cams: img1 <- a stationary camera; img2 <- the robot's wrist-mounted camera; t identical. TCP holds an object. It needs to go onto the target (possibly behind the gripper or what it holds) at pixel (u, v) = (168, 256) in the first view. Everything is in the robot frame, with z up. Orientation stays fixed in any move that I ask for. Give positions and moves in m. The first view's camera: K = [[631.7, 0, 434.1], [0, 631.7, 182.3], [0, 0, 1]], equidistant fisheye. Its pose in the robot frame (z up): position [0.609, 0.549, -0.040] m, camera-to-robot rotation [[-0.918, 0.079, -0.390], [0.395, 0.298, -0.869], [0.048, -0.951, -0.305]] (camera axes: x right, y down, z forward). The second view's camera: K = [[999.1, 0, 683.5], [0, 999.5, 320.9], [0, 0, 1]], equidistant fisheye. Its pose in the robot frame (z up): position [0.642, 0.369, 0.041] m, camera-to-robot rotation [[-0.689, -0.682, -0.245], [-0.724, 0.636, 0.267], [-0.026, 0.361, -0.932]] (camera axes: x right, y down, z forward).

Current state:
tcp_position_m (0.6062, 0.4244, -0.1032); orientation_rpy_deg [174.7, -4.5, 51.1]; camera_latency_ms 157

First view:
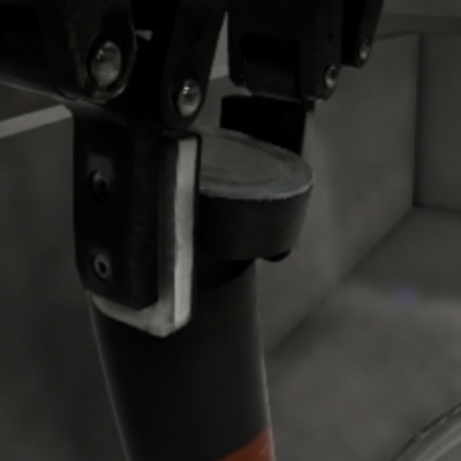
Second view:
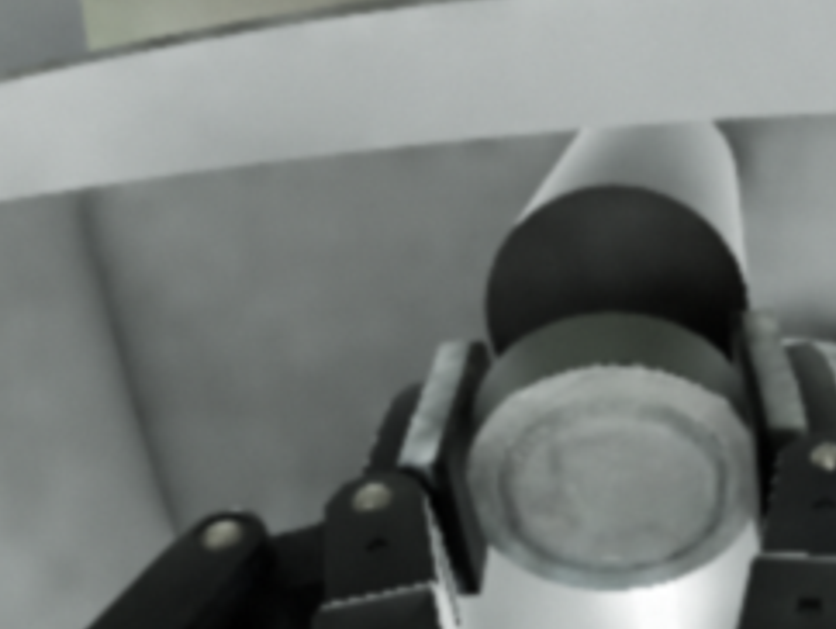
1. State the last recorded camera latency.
157 ms
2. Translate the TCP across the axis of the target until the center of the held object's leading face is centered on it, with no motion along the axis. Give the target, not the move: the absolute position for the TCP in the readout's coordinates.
(0.6158, 0.4155, -0.1032)
